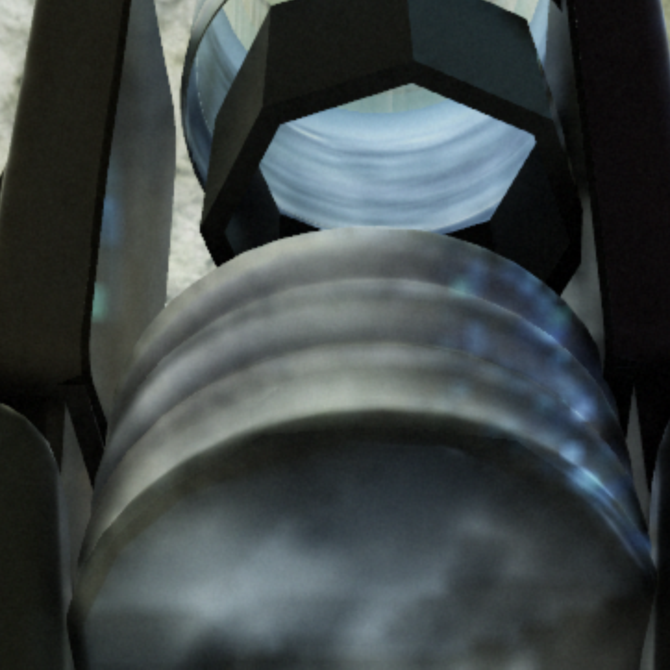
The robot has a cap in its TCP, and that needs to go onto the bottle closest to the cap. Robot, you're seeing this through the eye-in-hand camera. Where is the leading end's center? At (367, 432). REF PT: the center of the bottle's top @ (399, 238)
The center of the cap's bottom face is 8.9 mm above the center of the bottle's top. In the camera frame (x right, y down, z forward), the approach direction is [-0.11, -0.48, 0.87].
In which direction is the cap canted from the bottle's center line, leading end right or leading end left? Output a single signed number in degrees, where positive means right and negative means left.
+0.3

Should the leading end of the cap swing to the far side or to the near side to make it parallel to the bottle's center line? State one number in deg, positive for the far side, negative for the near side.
-0.8

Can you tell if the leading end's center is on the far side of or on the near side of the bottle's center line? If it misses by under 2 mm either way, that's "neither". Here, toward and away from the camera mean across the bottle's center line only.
far side

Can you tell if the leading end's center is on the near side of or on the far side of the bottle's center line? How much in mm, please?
7.8 mm to the far side

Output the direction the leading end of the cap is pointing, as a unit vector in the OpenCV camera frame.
[-0.11, -0.47, 0.88]

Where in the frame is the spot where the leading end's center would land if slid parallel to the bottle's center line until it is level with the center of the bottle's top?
(364, 343)

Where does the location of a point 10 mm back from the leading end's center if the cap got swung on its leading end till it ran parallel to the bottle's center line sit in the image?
(370, 552)
